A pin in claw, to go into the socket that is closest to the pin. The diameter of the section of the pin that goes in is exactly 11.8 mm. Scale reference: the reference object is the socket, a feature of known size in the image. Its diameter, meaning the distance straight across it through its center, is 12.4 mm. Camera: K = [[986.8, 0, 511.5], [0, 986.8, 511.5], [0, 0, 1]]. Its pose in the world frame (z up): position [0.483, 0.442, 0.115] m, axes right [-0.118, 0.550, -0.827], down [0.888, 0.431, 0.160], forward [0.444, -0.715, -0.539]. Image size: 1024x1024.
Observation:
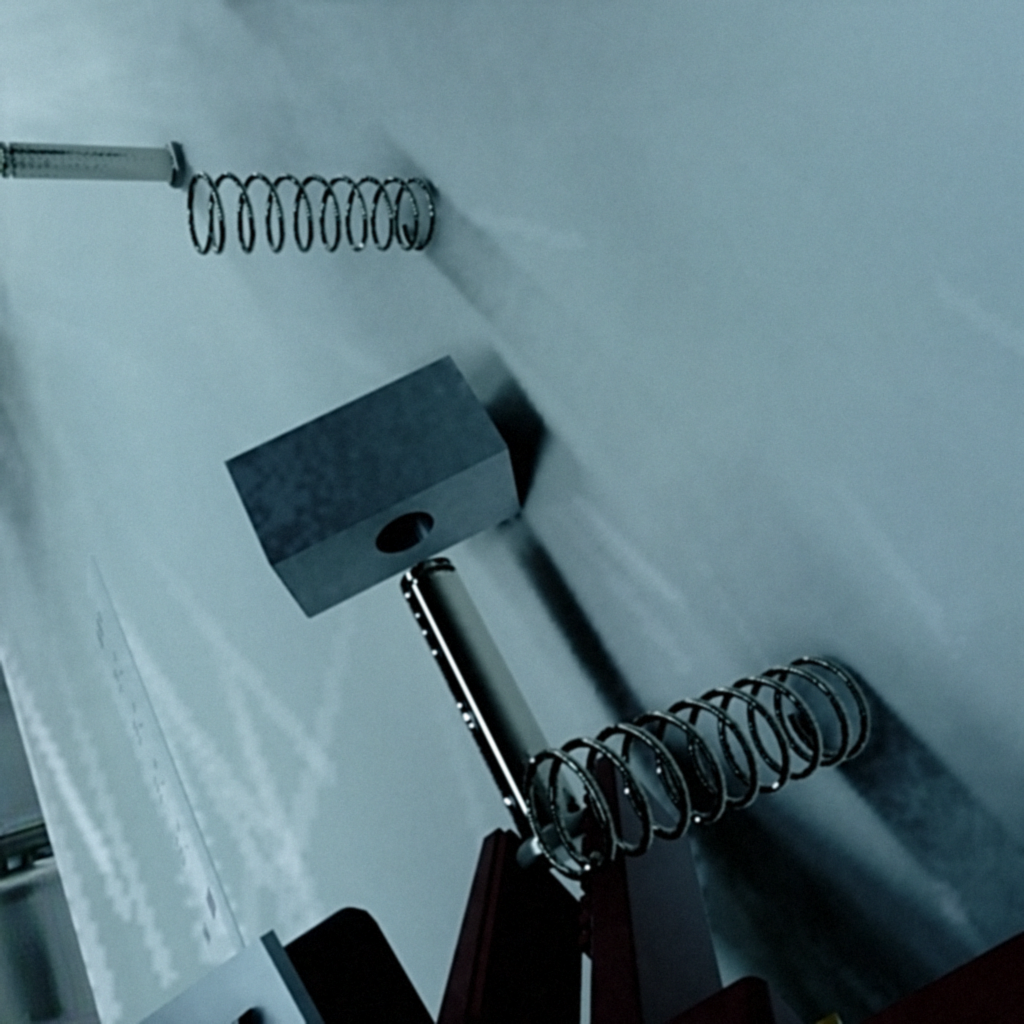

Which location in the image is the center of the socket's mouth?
(405, 532)
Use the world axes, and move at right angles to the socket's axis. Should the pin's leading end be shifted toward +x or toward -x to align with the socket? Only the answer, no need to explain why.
-x
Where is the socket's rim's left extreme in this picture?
(377, 547)
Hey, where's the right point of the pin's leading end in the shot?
(452, 560)
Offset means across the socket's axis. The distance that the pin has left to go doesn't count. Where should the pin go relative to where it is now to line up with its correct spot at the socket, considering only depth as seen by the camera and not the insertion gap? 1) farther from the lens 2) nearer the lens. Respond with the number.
2
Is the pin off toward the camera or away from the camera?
away from the camera
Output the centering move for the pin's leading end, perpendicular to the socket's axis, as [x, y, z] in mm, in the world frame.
[-4.4, 1.9, 2.6]
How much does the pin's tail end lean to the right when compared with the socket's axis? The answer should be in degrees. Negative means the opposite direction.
-1
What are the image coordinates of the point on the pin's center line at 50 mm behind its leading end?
(541, 801)
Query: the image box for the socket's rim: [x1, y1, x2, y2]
[375, 512, 433, 553]
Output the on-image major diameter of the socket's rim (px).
63 px
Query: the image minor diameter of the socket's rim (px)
32 px
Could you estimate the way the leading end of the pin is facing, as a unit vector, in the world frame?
[-0.41, -0.91, -0.02]
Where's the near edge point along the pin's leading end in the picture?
(419, 561)
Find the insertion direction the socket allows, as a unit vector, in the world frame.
[-0.40, -0.92, 0.00]
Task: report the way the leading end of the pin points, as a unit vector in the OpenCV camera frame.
[-0.44, -0.76, 0.48]
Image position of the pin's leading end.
(426, 574)
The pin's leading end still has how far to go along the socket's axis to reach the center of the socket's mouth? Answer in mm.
7 mm
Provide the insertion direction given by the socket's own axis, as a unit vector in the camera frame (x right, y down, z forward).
[-0.46, -0.75, 0.48]
